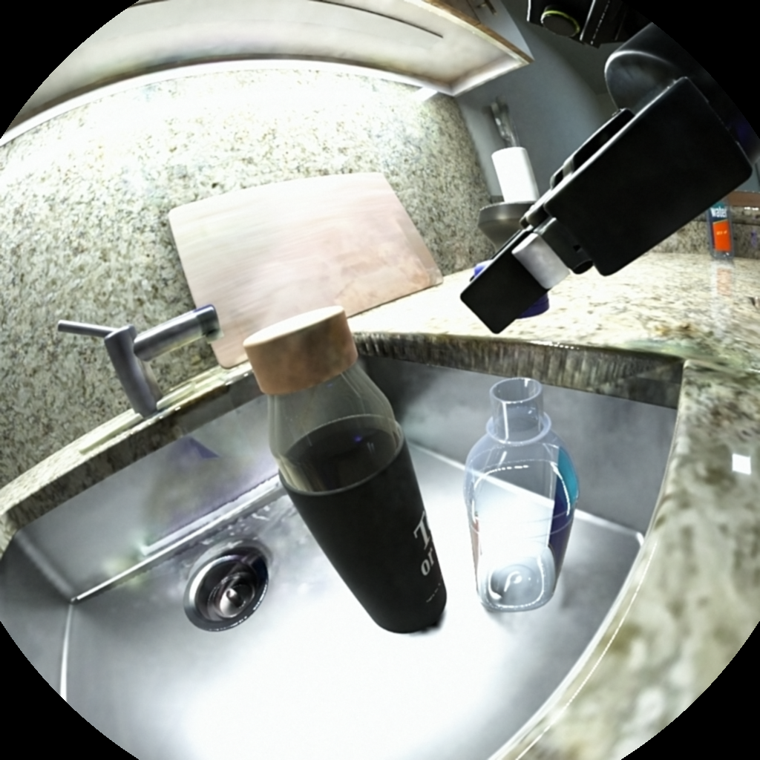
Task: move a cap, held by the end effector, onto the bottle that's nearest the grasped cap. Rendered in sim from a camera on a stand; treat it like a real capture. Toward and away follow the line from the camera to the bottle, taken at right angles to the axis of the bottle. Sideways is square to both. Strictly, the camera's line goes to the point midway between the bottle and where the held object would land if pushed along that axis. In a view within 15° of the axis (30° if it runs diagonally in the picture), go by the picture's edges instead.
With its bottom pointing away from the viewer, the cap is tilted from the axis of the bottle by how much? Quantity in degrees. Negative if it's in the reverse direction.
1
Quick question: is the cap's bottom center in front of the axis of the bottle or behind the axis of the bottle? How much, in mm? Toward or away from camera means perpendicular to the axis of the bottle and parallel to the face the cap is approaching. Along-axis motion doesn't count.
6.4 mm behind
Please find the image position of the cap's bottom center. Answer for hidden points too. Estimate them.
x=515, y=309
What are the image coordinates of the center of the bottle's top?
x=516, y=389
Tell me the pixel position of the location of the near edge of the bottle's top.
x=516, y=403
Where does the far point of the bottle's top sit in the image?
x=515, y=377
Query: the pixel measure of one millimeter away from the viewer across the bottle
1.0
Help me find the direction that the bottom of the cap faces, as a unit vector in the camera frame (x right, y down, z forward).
[0.26, 0.89, 0.38]
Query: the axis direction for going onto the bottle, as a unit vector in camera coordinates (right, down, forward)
[0.26, 0.90, 0.36]
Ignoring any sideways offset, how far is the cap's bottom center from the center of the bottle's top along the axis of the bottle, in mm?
35.3 mm
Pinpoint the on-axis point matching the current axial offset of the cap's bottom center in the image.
x=507, y=314
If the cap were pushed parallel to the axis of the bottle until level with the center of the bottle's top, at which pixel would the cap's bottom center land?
x=523, y=382
